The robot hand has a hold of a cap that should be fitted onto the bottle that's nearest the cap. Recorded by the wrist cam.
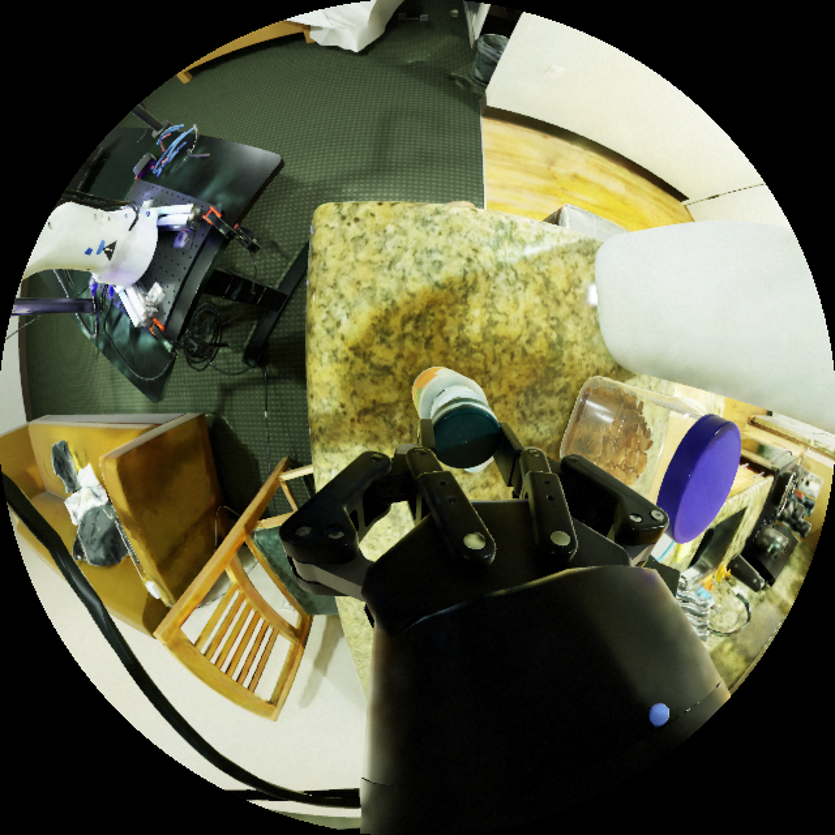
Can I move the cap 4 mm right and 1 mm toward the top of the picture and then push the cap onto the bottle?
No. Swing the cap's tail end 5° right and 15° toward the top of the picture, pivoting on its leading end. Then make that move, and guide it straight on.
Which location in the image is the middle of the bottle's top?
(462, 419)
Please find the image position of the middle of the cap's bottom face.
(462, 428)
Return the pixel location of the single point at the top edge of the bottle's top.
(463, 389)
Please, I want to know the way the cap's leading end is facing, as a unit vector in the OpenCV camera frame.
[0.01, -0.50, 0.87]
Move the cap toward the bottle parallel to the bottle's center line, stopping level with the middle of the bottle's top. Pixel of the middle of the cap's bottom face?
(457, 421)
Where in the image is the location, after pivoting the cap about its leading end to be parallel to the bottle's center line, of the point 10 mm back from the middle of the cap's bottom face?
(467, 433)
